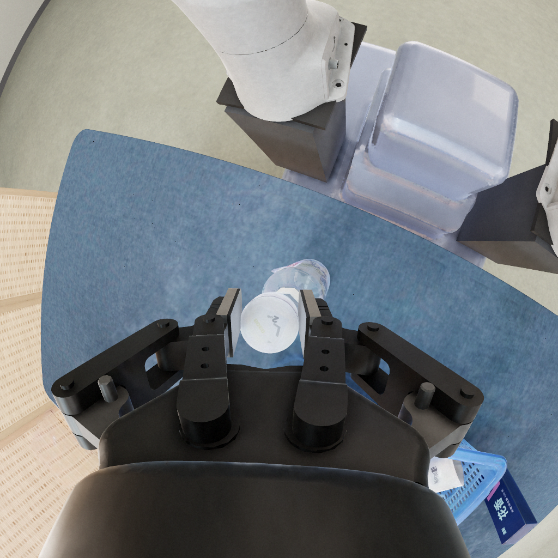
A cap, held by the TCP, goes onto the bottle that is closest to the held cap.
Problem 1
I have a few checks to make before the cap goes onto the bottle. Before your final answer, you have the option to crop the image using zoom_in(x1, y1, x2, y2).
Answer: zoom_in(230, 260, 340, 370)
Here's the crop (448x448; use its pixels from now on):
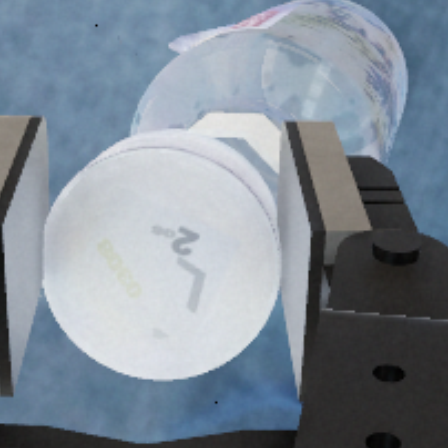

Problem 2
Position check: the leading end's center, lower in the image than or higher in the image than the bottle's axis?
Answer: higher

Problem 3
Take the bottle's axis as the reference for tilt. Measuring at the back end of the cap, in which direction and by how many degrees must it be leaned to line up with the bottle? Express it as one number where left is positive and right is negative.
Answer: +9°

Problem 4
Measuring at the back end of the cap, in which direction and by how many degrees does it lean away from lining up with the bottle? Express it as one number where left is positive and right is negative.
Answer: -9°

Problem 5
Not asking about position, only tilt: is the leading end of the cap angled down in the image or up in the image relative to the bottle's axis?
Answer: down

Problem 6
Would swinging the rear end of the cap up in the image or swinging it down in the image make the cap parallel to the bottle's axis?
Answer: down

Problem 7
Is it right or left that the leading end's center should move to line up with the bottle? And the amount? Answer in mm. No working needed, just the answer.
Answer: left, 0.9 mm

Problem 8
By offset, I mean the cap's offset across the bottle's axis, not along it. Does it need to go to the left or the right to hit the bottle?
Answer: left
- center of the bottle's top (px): (216, 197)
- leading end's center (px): (172, 235)
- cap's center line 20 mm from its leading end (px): (159, 264)
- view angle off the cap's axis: 13 deg
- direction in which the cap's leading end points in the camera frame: [0.07, -0.06, 1.00]
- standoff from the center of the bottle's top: 36.9 mm
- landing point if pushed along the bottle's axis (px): (221, 184)
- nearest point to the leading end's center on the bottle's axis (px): (166, 252)
